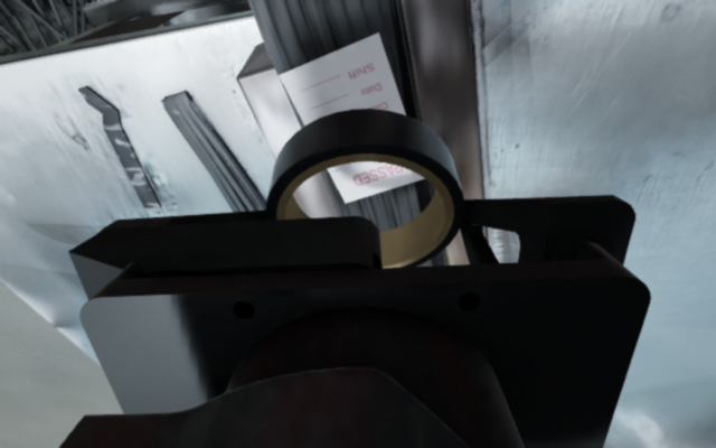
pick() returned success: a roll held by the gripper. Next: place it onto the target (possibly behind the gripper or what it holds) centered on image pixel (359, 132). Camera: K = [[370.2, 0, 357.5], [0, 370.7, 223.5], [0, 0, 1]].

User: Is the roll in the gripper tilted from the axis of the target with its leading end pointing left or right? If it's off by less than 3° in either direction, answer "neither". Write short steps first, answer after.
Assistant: Leading end at x=364, y=188
10 mm back along its center line: x=364, y=203
If it were straight, that would be at x=364, y=200
The difference has a component of 0.5 px right
At about 2.23 px/mm, that's 0.5 / 2.23 = 0.2 mm
Its tail end leans asin(0.2 / 10) = 1° that way, so its leading end points left
=> neither

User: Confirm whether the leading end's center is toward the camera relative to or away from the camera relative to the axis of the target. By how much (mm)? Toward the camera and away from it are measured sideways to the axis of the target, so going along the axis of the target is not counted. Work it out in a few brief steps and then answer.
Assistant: Leading end at x=364, y=188, target at x=359, y=132
Gap along the axis ≈ 54.3 mm
Pushed straight on, it lands at x=363, y=134
Its miss has a component of 2.9 px away from the camera
Scale that way ≈ 1.6 px/mm
Offset = 2.9 / 1.6 = 1.8 mm
=> Away, 1.8 mm

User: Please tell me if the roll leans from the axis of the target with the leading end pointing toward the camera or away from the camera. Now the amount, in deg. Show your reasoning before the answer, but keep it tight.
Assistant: If it were straight, the roll would be seen about 34° from end-on
It's seen about 43° from end-on
Its tail end leans 43 - 34 = 9° away from the camera, so its leading end points toward the camera
=> Toward, 9°

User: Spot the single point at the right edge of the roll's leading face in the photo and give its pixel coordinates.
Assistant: x=453, y=186

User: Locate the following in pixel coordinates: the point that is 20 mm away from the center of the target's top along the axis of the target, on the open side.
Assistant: x=359, y=148

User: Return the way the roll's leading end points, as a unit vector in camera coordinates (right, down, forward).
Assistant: [-0.01, -0.75, 0.66]

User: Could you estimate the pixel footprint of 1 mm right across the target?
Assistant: 1.7
